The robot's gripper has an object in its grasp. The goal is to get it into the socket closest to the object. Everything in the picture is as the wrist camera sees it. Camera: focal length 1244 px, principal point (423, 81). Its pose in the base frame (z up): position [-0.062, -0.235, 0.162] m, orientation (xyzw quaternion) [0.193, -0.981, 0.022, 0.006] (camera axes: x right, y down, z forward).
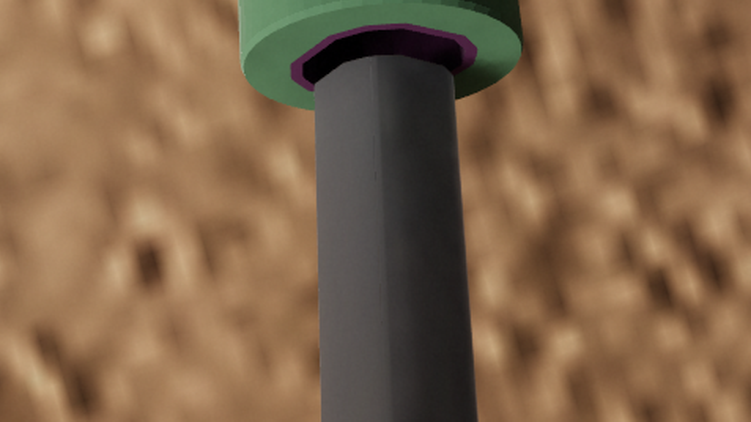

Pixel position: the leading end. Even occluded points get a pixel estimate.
(383, 86)
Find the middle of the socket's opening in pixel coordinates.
(383, 64)
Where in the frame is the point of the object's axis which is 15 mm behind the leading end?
(391, 249)
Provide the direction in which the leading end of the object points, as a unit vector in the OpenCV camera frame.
[-0.06, -0.91, 0.42]
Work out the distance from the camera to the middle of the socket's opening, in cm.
10.8 cm
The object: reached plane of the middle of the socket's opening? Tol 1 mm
yes
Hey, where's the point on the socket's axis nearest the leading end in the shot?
(384, 72)
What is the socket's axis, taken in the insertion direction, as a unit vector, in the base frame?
[0.43, -0.84, -0.34]
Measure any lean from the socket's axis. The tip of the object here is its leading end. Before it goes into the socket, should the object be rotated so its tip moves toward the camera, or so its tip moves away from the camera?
It should be rotated so its tip moves toward the camera.
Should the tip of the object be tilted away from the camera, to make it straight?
No
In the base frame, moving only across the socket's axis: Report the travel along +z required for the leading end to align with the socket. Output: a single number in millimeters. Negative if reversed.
3
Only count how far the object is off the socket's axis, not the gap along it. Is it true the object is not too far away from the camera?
No
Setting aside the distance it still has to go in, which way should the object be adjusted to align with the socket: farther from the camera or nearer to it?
Nearer
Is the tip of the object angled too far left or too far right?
Too far right
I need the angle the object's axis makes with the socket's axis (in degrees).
3
